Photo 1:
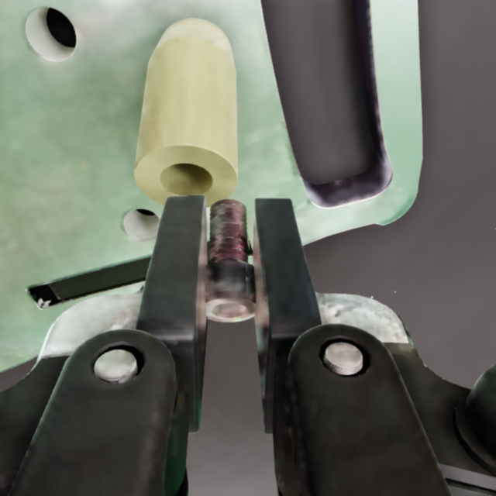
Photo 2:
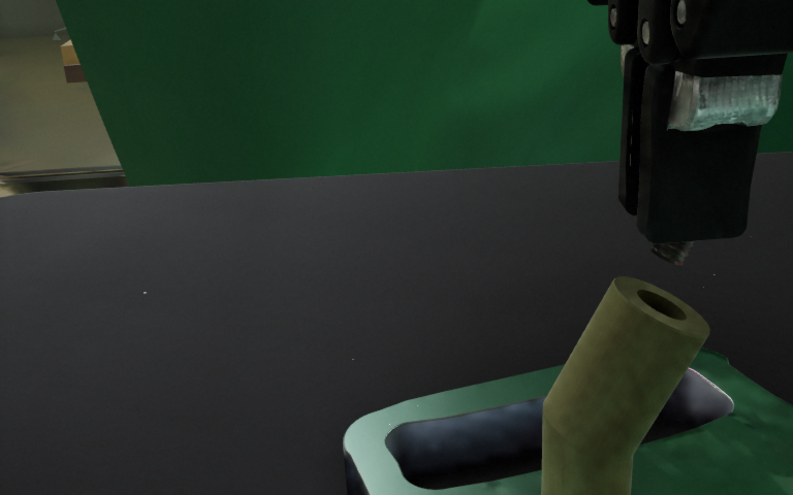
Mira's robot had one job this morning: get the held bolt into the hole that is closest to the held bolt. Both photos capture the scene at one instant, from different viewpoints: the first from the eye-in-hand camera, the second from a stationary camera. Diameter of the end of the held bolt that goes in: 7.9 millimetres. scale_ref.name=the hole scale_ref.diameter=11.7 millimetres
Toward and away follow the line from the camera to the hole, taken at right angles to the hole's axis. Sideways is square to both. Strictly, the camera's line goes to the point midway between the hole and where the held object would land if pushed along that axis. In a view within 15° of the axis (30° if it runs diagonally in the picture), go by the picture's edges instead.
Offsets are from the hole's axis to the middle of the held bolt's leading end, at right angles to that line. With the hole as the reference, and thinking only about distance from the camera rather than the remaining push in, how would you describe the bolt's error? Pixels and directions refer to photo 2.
Further from the camera than the target
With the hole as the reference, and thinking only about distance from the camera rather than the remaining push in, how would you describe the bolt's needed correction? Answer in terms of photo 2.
Closer to the camera
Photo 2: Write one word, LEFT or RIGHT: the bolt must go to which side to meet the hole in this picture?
RIGHT
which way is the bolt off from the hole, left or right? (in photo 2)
left
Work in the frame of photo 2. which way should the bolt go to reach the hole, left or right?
right
